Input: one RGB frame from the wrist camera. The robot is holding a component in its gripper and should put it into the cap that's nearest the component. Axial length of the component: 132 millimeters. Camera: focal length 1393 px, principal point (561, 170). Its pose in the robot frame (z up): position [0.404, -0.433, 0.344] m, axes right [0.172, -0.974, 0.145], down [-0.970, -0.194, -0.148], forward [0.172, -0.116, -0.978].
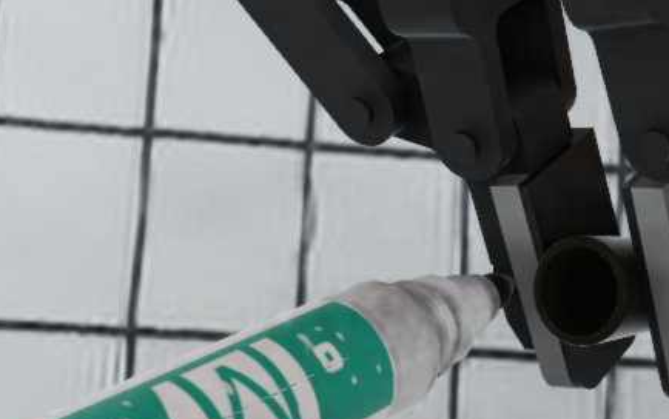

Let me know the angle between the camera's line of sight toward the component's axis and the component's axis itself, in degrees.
36°
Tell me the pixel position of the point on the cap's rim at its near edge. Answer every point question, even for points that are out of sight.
(617, 287)
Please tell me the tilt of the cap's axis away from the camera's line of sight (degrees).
31°
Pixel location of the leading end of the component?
(511, 282)
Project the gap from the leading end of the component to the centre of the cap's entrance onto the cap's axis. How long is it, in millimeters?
19.4 mm
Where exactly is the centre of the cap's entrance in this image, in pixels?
(578, 291)
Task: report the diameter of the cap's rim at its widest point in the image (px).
90 px
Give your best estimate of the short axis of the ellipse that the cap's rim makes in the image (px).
77 px
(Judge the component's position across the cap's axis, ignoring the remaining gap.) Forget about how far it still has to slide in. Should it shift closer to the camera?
No
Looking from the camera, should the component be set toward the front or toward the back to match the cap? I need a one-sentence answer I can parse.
It should be set toward the back.
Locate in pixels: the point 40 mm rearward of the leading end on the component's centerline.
(318, 378)
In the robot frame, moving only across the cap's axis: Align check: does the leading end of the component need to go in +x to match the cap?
no
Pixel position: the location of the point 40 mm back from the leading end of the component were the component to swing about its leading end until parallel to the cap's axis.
(309, 300)
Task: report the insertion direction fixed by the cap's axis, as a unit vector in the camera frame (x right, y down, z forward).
[0.52, 0.02, 0.86]
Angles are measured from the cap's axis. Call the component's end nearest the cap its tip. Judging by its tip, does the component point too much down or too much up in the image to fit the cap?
up
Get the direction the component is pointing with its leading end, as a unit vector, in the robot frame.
[0.42, -0.54, -0.73]
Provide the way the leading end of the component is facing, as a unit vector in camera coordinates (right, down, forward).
[0.49, -0.19, 0.85]
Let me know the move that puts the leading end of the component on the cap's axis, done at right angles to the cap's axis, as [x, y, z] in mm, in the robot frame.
[-2.2, 0.4, -0.9]
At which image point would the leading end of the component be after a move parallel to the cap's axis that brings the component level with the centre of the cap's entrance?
(584, 276)
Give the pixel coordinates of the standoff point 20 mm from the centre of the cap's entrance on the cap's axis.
(502, 299)
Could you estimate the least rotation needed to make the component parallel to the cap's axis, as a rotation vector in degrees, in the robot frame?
[-2, 9, -8]
